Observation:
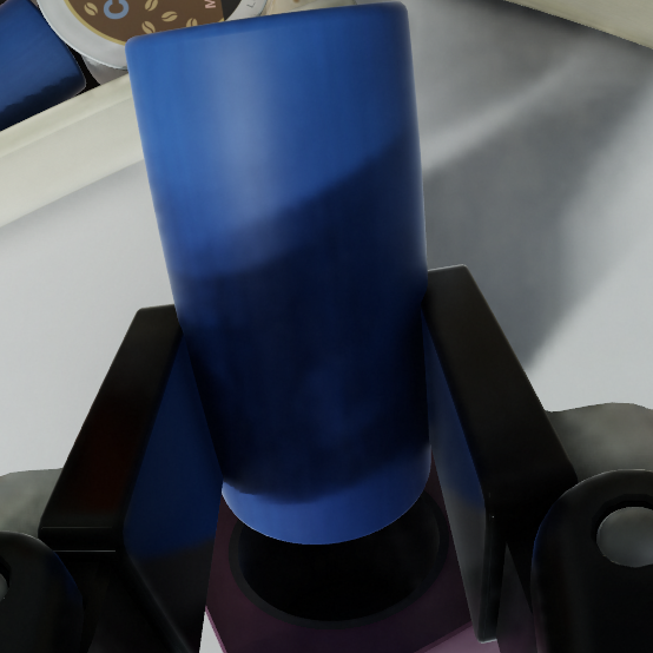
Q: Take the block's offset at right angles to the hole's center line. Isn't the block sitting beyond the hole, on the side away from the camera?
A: Yes
